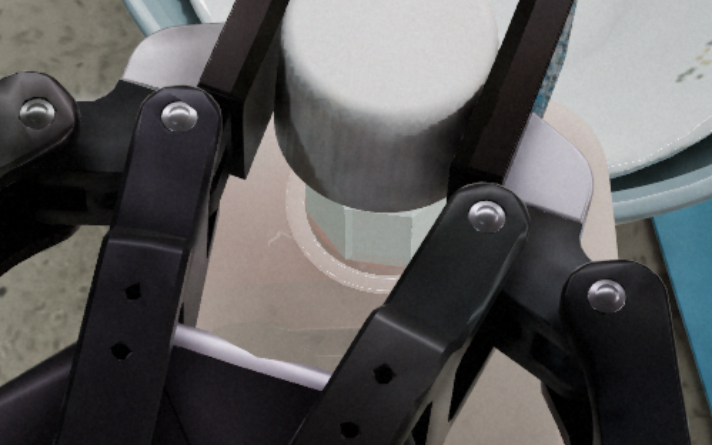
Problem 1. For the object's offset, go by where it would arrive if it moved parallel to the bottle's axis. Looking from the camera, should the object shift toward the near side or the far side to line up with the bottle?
Far side
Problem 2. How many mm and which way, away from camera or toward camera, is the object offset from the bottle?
5 mm toward the camera.
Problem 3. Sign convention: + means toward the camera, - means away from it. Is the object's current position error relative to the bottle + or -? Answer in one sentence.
The error is +.
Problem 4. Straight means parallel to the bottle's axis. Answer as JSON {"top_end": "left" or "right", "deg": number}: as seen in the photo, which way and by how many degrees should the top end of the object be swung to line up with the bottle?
{"top_end": "left", "deg": 3}
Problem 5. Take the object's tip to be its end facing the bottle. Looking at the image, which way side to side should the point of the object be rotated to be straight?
Right
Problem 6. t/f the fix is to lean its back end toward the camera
true
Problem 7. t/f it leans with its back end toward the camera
false
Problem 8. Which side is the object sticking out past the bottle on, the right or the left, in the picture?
left
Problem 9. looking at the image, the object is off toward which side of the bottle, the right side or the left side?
the left side
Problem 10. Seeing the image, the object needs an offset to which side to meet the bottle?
The right
